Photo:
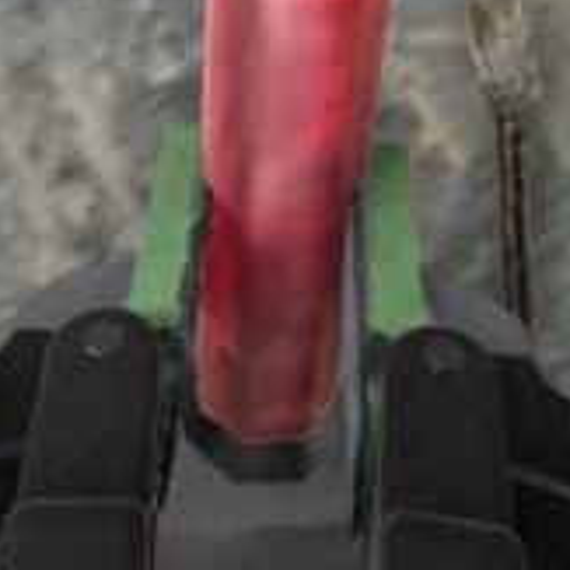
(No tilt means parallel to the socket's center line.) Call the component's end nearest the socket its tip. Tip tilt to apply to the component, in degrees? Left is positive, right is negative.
+8°
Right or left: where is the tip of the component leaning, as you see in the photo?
right
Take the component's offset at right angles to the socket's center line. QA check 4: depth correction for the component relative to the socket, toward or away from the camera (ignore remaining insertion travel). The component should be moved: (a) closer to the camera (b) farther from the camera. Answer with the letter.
b
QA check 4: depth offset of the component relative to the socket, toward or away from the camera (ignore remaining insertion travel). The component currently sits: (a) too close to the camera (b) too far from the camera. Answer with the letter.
a
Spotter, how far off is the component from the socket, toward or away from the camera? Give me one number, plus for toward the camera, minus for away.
+10 mm
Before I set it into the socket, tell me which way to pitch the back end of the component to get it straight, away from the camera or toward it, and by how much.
Toward the camera by 2°
